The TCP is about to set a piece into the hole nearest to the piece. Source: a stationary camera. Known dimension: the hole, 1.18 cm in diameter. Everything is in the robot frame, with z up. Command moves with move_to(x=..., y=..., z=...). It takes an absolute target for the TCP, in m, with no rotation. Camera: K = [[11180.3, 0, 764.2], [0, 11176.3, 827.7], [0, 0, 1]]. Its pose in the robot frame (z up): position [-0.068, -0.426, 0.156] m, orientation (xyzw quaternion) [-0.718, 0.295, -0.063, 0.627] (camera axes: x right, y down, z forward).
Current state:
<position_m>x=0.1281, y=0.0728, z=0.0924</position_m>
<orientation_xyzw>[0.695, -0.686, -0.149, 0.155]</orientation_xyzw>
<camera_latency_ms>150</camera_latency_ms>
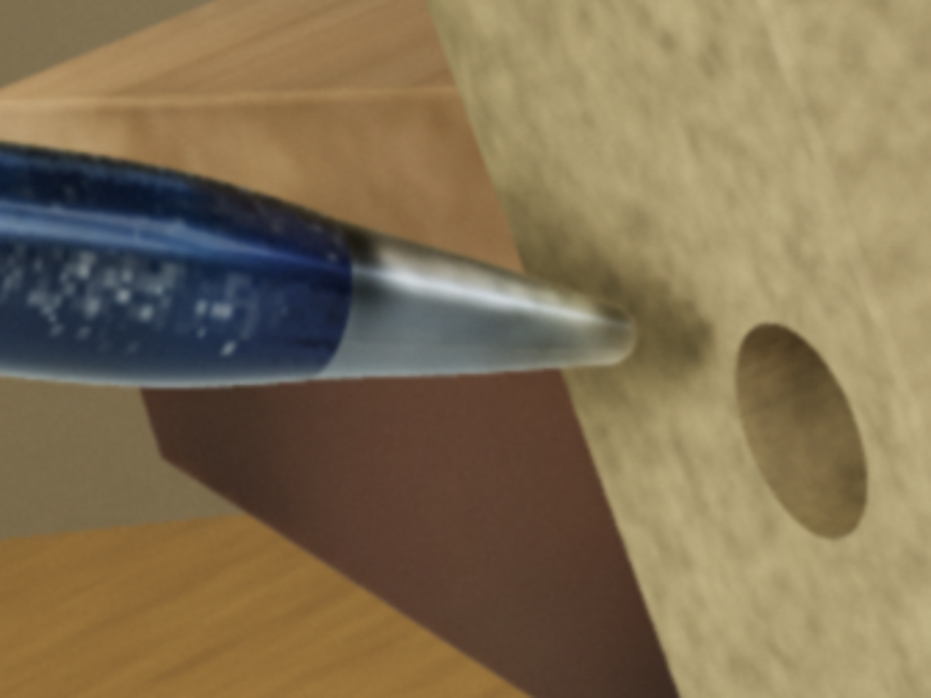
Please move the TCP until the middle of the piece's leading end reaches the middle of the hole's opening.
move_to(x=0.1342, y=0.0688, z=0.0851)

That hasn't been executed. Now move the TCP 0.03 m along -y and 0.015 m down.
move_to(x=0.1281, y=0.0428, z=0.0774)
